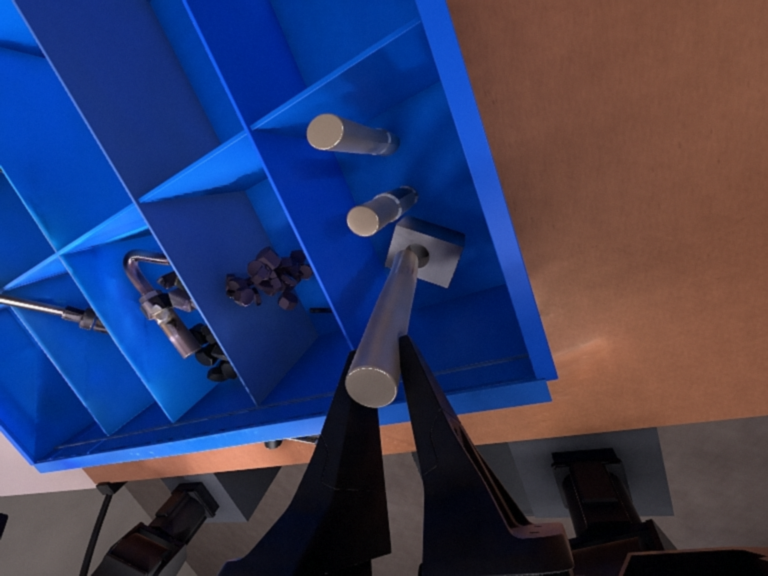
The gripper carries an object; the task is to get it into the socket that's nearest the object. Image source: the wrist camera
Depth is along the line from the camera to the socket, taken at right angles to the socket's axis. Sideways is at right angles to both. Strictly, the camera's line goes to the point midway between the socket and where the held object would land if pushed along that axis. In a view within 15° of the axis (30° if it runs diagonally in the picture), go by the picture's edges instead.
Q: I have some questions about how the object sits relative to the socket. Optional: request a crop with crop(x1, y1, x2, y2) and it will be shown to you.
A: crop(360, 220, 460, 320)
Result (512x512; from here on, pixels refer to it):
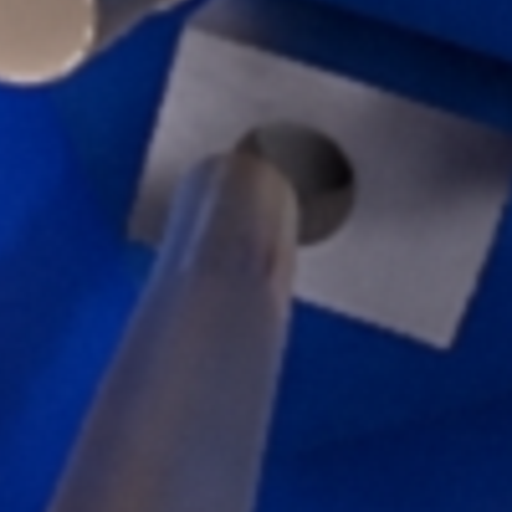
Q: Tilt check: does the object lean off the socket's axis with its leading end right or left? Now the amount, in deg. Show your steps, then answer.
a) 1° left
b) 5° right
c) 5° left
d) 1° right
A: Leading end at (237, 207)
50 mm back along its center line: (200, 338)
If it were straight, that would be at (163, 325)
The difference has a component of 39.3 px right
At about 8.34 px/mm, that's 39.3 / 8.34 = 4.7 mm
Its tail end leans asin(4.7 / 50) = 5° that way, so its leading end points left
Answer: c
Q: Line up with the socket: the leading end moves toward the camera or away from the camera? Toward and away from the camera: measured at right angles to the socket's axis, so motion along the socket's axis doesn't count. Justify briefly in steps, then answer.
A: Leading end at (237, 207), socket at (289, 185)
Gap along the axis ≈ 8.8 mm
Pushed straight in, it lands at (248, 190)
Its miss has a component of 25.5 px away from the camera
Scale that way ≈ 6.27 px/mm
Offset = 25.5 / 6.27 = 4.1 mm
Answer: toward
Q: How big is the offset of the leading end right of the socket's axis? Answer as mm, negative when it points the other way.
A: -5.0
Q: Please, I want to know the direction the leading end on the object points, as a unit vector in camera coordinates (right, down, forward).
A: [0.15, -0.40, 0.91]
